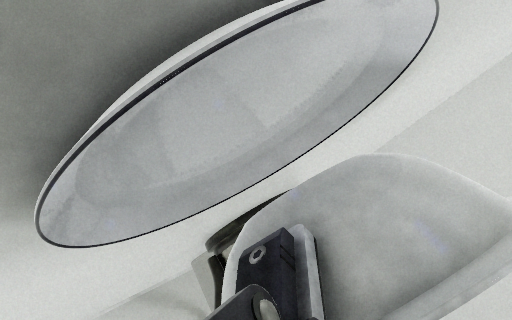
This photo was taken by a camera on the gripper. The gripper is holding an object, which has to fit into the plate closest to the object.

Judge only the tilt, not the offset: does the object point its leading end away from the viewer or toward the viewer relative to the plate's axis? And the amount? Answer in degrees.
Away, 1°

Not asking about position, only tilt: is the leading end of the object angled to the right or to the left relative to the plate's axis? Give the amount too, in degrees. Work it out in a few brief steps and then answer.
Leading end at (306, 192)
30 mm back along its center line: (344, 255)
If it were straight, that would be at (345, 255)
The difference has a component of 0.8 px to the left
At about 2.48 px/mm, that's 0.8 / 2.48 = 0.3 mm
Its rear end leans asin(0.3 / 30) = 1° that way, so its leading end points to the right
So: Right, 1°

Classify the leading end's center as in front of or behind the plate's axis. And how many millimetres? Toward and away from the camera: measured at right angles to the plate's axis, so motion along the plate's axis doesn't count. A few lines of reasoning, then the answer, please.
Leading end at (306, 192), plate at (252, 143)
Gap along the axis ≈ 34.8 mm
Pushed straight in, it lands at (265, 124)
Its miss has a component of 9.7 px toward the viewer
Scale that way ≈ 0.6 px/mm
Offset = 9.7 / 0.6 = 16.2 mm
So: In front, 16.2 mm

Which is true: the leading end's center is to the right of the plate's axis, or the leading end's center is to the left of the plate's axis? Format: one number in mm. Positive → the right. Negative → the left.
9.4

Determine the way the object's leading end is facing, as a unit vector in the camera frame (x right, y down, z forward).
[-0.49, -0.84, 0.24]

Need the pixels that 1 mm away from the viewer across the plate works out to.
0.6

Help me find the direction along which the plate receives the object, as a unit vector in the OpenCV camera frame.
[-0.50, -0.84, 0.23]
